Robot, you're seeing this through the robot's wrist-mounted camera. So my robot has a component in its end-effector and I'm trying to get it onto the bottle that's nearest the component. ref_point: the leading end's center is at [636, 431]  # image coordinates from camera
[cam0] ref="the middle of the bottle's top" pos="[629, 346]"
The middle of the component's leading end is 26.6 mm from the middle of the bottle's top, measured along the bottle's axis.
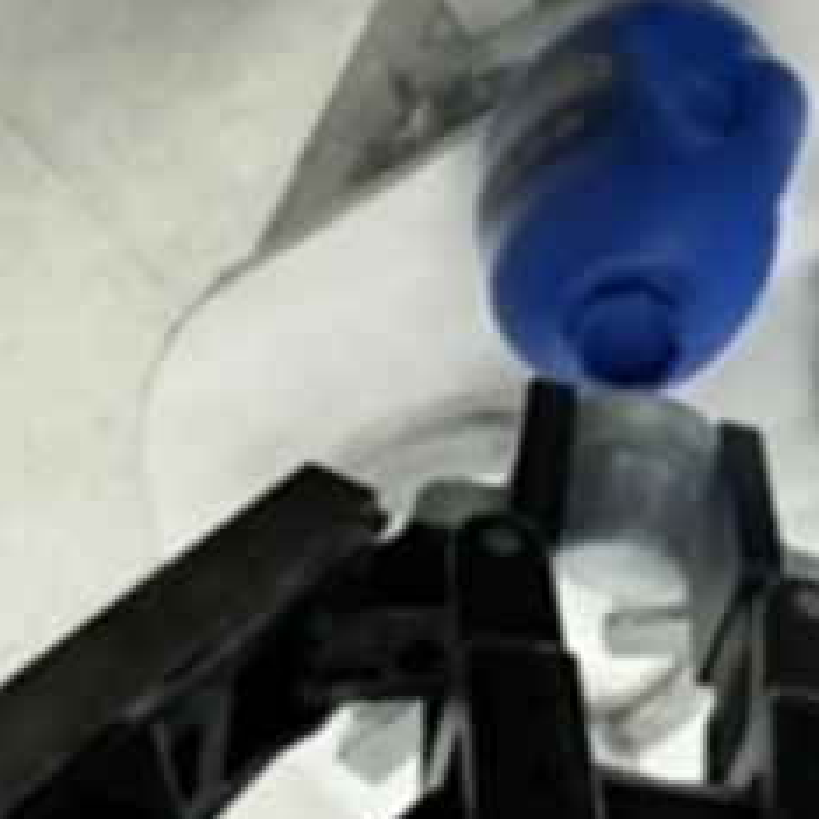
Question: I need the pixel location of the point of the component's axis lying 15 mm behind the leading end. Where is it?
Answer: [625, 519]
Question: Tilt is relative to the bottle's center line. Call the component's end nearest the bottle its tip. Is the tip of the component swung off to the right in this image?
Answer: Yes.
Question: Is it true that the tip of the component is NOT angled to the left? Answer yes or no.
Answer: yes
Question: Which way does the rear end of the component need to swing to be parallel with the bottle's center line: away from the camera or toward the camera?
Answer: Toward
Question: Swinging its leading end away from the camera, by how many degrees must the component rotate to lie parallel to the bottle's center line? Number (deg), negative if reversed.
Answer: 27
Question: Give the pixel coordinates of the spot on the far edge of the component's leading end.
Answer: [643, 472]
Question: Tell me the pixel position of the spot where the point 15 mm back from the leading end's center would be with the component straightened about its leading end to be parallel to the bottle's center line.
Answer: [638, 487]
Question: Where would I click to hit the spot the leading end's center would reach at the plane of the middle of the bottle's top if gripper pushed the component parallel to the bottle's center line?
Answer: [632, 346]
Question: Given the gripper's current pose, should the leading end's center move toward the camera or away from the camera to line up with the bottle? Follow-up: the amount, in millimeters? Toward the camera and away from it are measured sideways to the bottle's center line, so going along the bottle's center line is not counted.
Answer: 0.0 mm
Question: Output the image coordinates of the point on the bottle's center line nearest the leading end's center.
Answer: [633, 431]
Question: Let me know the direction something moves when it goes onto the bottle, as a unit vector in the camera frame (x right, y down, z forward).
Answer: [-0.04, -0.59, 0.81]
